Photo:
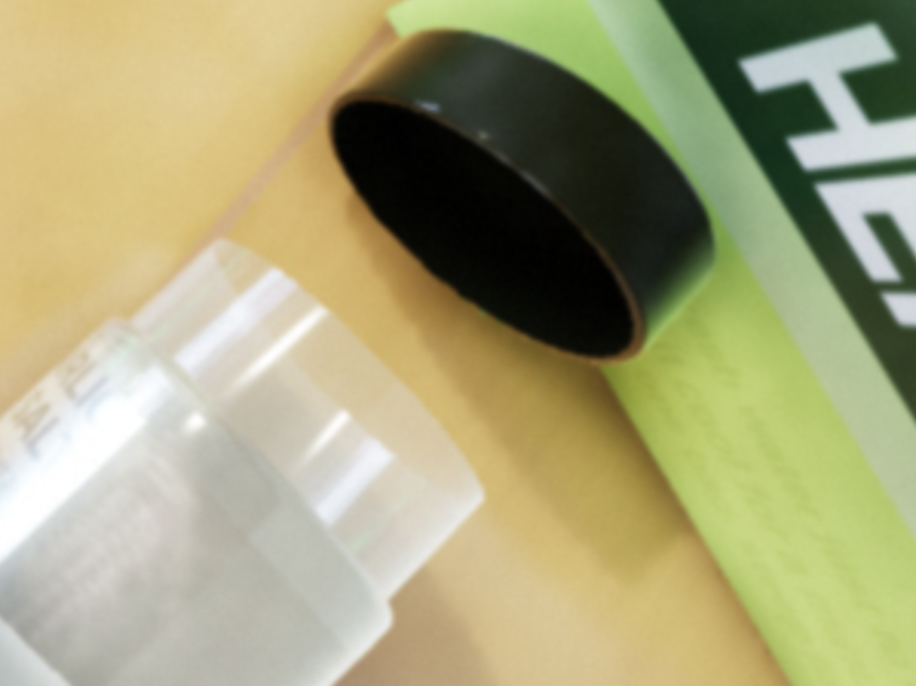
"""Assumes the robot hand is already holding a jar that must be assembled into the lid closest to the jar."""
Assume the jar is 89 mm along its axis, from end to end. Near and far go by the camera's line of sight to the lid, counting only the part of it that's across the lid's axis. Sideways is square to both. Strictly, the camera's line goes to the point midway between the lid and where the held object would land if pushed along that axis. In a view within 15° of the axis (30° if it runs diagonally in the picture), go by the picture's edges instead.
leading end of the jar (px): (334, 366)
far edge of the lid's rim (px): (426, 267)
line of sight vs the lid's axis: 69 deg
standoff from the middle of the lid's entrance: 24.8 mm
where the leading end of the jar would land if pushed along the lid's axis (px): (481, 221)
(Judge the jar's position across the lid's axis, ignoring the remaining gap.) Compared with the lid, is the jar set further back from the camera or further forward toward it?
Further forward
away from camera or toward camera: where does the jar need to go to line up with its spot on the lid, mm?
away from camera, 5.2 mm
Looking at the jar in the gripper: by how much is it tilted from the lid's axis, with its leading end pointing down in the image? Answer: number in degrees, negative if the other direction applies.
0
